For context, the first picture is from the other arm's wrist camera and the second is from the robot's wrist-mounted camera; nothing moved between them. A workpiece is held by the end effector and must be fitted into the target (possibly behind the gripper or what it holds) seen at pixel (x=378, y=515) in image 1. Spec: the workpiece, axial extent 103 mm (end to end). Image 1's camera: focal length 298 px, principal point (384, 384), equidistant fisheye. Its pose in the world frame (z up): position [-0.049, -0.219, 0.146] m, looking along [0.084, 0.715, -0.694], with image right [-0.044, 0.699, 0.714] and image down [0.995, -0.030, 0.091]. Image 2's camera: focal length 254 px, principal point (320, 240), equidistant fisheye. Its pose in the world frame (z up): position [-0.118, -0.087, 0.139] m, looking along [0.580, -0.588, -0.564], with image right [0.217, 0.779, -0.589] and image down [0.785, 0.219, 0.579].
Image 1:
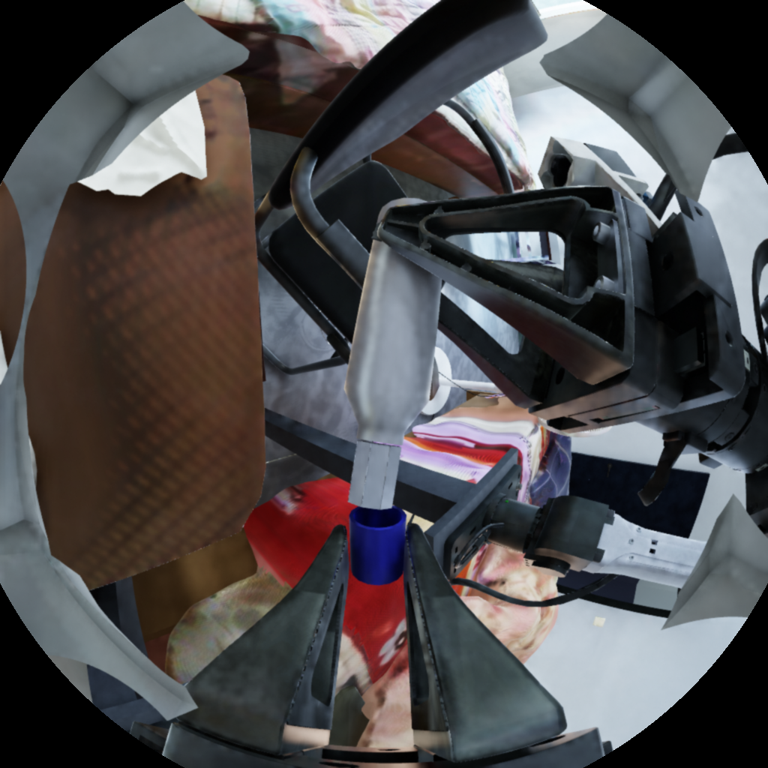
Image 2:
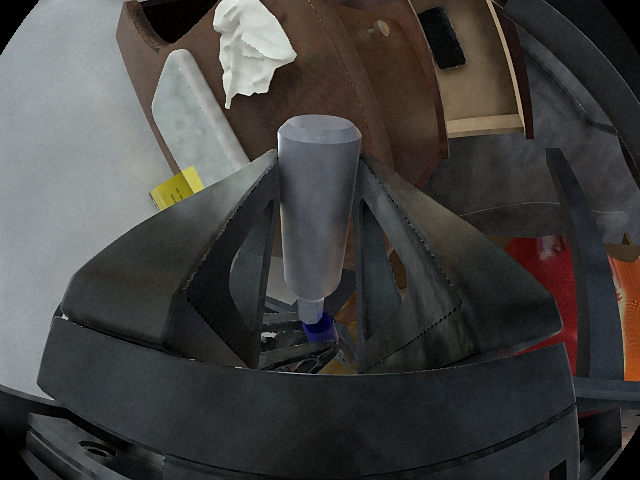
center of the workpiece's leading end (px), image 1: (369, 503)
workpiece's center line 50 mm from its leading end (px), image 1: (394, 341)
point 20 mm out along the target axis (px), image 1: (378, 455)
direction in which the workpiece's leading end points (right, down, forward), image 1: [-0.15, 0.97, -0.17]
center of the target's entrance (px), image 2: (317, 322)
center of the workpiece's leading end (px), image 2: (310, 314)
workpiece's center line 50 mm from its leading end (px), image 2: (312, 249)
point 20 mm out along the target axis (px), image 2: (309, 300)
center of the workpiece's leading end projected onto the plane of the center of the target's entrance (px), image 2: (312, 320)
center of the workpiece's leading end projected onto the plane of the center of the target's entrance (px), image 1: (369, 519)
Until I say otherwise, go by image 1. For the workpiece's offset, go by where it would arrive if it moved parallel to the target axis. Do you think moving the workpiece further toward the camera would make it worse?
Yes
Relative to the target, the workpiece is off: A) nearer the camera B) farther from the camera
A
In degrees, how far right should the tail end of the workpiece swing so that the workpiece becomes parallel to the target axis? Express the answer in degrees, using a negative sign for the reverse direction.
-8
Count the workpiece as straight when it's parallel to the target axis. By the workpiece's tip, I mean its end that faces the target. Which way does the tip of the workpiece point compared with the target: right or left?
Left
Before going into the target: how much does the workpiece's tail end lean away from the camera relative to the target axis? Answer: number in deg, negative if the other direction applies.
13
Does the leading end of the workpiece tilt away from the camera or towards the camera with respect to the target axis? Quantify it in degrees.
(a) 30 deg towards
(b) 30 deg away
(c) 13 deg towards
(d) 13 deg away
c
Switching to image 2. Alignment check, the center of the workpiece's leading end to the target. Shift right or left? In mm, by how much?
right, 2.5 mm
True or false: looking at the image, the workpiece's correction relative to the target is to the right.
True
